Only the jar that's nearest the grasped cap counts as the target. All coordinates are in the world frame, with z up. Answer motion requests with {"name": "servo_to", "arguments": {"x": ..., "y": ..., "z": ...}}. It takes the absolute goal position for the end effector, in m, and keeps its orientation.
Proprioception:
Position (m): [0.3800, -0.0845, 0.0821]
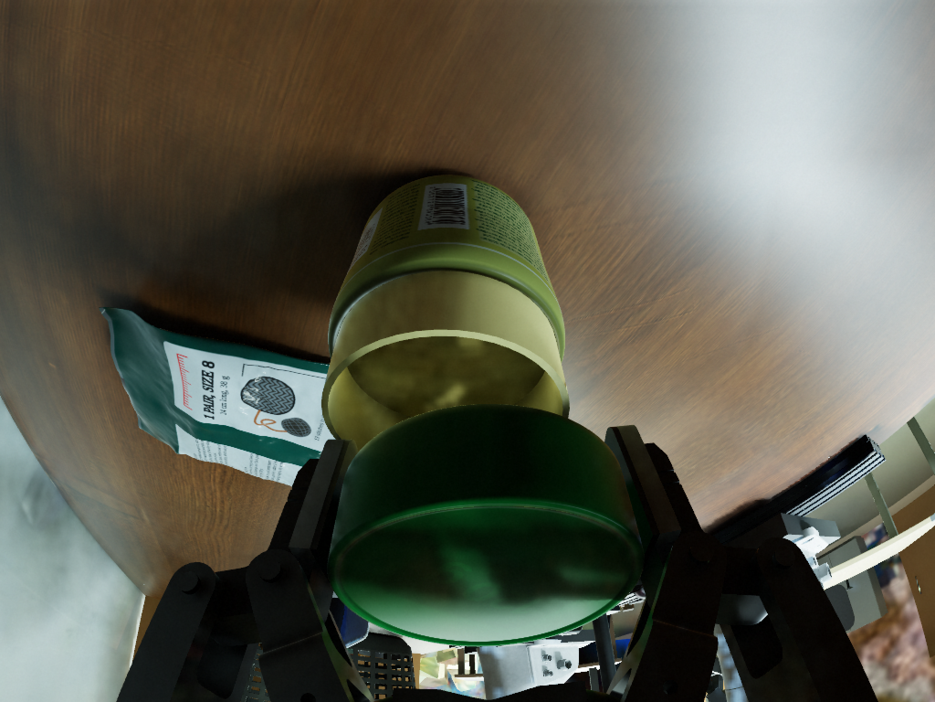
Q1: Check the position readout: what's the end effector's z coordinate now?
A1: 0.0821 m
